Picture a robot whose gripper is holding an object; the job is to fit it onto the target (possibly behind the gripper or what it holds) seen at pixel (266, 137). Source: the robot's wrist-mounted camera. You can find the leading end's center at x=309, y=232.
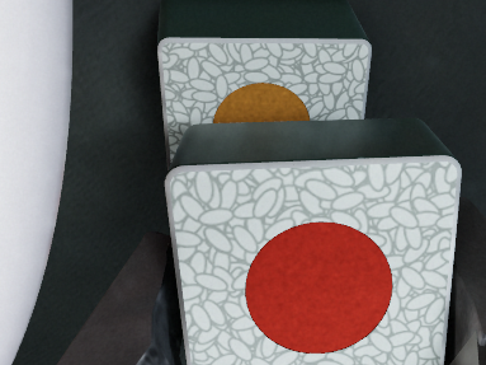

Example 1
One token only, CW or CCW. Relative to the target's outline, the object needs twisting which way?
CW
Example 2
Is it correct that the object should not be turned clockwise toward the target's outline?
No
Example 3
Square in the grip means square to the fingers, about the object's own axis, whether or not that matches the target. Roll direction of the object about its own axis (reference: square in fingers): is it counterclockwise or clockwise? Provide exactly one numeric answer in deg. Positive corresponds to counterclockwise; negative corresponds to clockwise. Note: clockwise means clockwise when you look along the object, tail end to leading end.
-1
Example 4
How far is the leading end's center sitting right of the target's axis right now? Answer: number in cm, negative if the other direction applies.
0.39
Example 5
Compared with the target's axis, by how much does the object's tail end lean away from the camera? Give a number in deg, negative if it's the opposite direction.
-16
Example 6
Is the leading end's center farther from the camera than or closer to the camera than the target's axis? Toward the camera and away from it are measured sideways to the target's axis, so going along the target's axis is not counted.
farther
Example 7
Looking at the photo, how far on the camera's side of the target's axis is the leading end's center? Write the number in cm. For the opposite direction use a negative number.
-0.50
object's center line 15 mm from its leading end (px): x=314, y=272
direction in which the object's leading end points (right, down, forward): [-0.07, -0.40, 0.91]
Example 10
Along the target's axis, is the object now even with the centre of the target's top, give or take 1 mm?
no
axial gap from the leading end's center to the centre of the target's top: 2.39 cm
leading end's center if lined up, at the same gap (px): x=280, y=212
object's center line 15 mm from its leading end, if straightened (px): x=324, y=294
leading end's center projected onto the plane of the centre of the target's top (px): x=291, y=155
